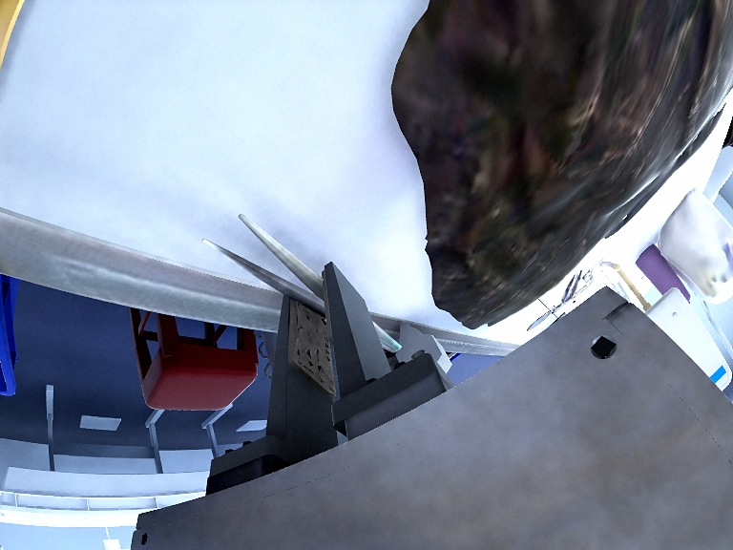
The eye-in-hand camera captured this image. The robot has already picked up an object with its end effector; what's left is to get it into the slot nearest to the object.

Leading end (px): (397, 349)
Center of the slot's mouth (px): (418, 354)
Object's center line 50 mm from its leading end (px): (361, 326)
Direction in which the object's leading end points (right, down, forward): [0.45, 0.43, 0.79]
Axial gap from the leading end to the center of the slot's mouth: 24.3 mm
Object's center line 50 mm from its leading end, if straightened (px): (367, 329)
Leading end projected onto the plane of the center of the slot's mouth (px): (407, 356)
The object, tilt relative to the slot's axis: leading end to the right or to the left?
Right
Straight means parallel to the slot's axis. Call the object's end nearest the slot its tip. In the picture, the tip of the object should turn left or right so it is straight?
left
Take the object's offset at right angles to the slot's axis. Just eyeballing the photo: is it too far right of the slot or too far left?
It's too far left.
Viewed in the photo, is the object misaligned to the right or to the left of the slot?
Left
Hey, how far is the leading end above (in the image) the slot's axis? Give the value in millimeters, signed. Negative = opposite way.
-0.9
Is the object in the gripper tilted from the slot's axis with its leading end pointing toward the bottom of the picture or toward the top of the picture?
Down
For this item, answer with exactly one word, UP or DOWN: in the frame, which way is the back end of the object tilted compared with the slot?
UP
